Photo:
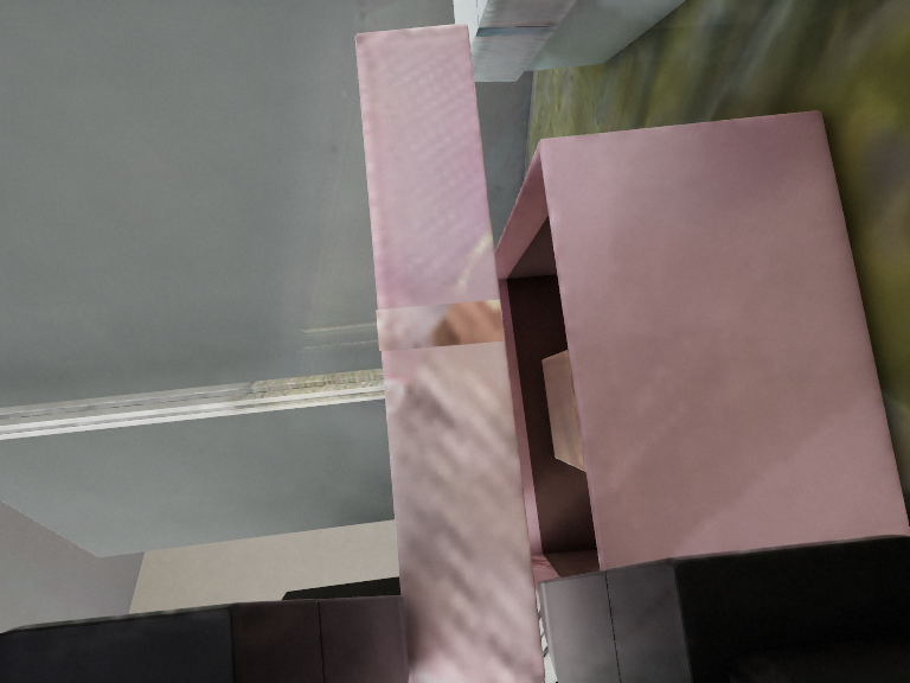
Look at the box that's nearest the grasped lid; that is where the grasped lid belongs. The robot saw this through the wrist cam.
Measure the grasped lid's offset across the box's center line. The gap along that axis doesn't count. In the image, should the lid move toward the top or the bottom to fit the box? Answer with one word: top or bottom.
bottom

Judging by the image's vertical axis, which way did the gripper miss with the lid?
Up

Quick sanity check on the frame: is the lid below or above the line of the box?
Above

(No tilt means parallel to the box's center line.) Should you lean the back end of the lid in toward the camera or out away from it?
toward

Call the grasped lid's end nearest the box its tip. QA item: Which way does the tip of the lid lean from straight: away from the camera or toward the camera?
The tip leans 4° toward the camera.
